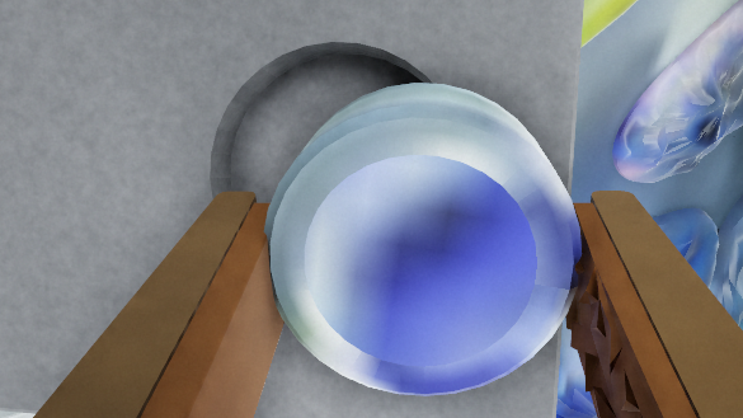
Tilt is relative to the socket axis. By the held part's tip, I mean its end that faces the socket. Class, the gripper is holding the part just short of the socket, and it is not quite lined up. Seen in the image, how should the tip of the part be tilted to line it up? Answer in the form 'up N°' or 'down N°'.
down 17°
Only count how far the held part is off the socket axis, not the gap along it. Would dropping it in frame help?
No
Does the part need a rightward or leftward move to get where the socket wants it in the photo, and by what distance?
Leftward, 10.7 mm
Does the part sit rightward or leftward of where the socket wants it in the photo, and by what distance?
Rightward, 10.7 mm
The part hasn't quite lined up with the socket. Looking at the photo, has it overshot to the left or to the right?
It has overshot to the right.
